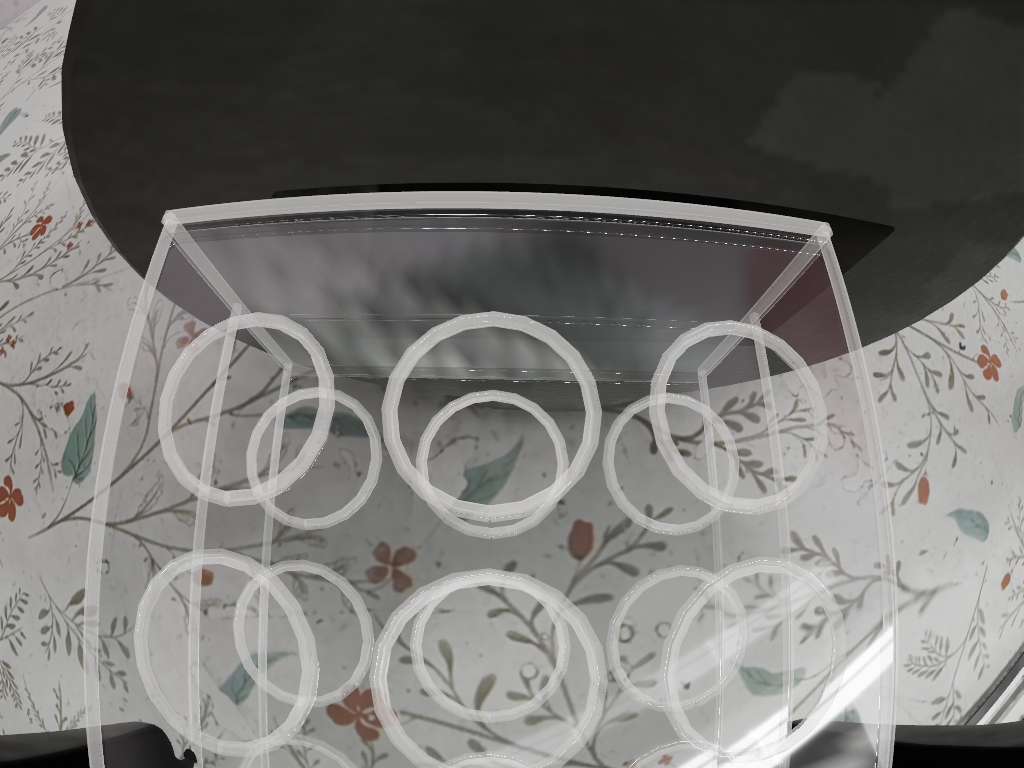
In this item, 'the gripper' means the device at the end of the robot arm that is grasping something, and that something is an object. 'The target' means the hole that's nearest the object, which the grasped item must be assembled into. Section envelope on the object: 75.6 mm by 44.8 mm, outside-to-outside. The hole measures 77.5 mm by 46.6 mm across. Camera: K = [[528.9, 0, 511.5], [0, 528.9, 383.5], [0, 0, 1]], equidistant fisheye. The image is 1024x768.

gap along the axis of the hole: 4.6 mm
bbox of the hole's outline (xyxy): [269, 191, 898, 346]
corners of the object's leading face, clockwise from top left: [161, 208], [833, 220], [703, 369], [287, 362]
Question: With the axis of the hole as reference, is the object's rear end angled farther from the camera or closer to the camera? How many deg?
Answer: closer, 4.6°
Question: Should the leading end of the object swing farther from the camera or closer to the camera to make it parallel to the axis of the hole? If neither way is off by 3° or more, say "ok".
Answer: closer
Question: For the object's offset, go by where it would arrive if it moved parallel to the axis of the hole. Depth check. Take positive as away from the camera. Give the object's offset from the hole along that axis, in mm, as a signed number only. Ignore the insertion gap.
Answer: -5.1
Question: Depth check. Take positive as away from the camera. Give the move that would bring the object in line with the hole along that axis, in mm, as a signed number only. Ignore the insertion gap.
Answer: +5.1
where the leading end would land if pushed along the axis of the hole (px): [495, 269]
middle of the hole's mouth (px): [587, 284]
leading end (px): [495, 300]
